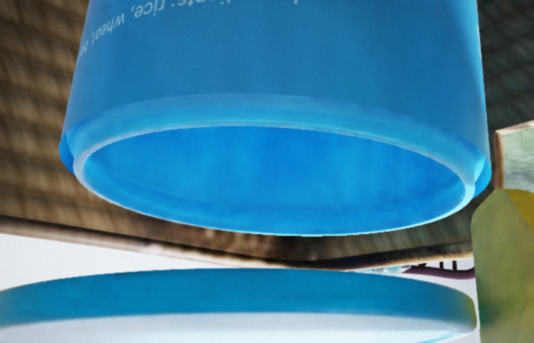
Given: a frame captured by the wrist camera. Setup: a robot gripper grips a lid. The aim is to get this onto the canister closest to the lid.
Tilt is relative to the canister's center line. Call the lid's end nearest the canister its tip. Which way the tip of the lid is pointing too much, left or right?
It points too much to the left.
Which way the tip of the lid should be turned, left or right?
It should be turned to the right.
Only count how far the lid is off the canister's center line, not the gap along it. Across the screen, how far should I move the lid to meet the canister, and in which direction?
7.3 mm to the right
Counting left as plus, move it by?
-7.3 mm
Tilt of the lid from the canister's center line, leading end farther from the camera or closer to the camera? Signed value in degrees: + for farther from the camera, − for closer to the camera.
6
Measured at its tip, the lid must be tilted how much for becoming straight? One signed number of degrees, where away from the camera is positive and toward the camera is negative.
-6°
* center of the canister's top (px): (272, 199)
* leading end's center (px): (232, 318)
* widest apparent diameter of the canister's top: 403 px
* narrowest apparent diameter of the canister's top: 113 px
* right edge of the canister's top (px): (459, 211)
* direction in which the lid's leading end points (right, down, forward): [-0.02, -0.91, 0.41]
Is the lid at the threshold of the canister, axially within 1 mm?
no
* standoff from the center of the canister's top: 27.7 mm
